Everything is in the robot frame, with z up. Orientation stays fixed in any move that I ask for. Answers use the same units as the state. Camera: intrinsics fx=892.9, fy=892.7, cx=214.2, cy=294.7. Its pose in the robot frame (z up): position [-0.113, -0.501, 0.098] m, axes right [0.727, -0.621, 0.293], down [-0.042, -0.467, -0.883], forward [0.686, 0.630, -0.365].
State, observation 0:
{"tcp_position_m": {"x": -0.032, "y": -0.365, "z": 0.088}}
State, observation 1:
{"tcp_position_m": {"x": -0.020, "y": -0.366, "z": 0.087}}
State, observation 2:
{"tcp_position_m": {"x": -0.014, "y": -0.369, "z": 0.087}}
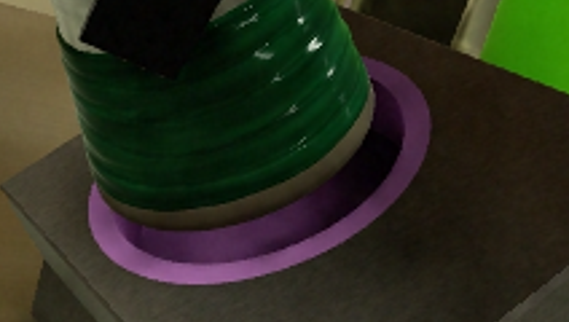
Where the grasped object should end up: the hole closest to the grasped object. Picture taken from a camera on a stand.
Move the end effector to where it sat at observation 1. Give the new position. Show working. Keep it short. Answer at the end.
Now at {"x": -0.014, "y": -0.369, "z": 0.087}
Move by {"x": -0.006, "y": 0.003, "z": 0.000}
x: -0.014 - 0.006 = -0.020
y: -0.369 + 0.003 = -0.366
z: 0.087 + 0.000 = 0.087
So: {"x": -0.020, "y": -0.366, "z": 0.087}
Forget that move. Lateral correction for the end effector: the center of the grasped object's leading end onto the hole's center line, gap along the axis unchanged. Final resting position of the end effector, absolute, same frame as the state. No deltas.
{"x": -0.015, "y": -0.375, "z": 0.087}
